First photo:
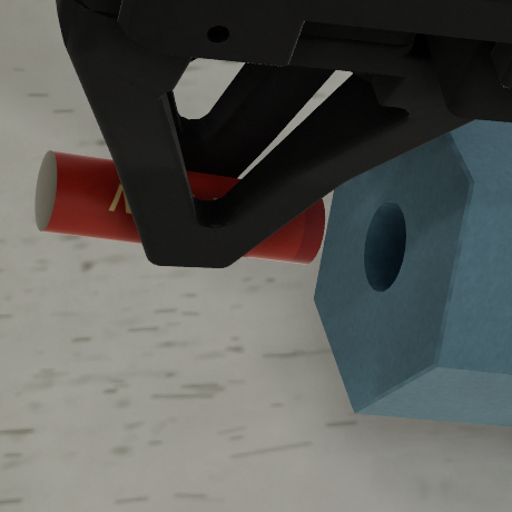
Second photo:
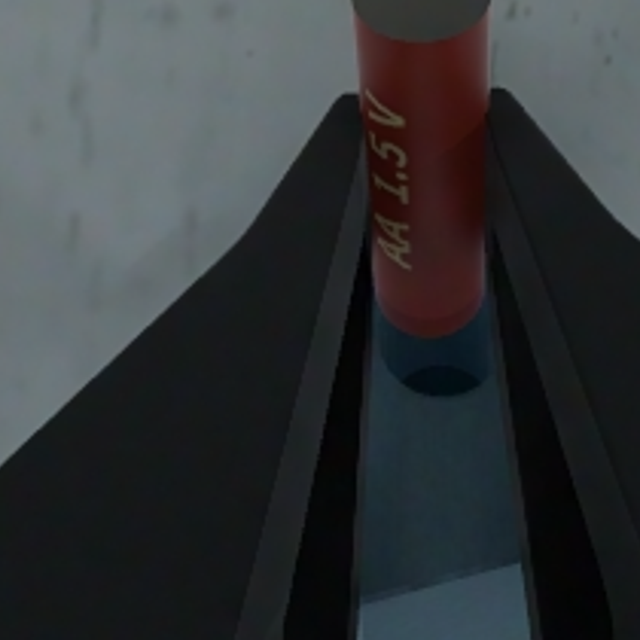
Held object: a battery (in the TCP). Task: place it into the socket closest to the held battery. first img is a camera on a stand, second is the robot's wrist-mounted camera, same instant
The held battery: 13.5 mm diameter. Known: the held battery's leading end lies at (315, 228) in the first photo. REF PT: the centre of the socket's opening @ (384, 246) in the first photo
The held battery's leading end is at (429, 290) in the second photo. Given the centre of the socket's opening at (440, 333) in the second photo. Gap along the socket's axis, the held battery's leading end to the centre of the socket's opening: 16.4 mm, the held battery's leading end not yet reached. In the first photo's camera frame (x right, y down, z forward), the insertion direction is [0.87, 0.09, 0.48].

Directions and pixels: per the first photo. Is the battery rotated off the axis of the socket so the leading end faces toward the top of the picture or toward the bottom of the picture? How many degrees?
0°

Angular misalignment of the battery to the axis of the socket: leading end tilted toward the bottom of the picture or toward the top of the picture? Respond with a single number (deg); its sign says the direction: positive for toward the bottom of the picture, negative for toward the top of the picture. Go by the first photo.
0

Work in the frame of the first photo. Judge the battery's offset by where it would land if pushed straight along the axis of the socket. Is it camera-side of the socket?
Yes.

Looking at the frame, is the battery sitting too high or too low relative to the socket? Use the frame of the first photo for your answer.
Too high
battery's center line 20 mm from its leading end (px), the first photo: (211, 213)
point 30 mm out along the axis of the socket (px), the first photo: (236, 225)
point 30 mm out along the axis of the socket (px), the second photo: (440, 194)
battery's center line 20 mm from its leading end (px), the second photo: (426, 187)
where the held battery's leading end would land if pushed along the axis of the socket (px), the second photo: (430, 361)
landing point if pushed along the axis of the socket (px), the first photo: (395, 239)
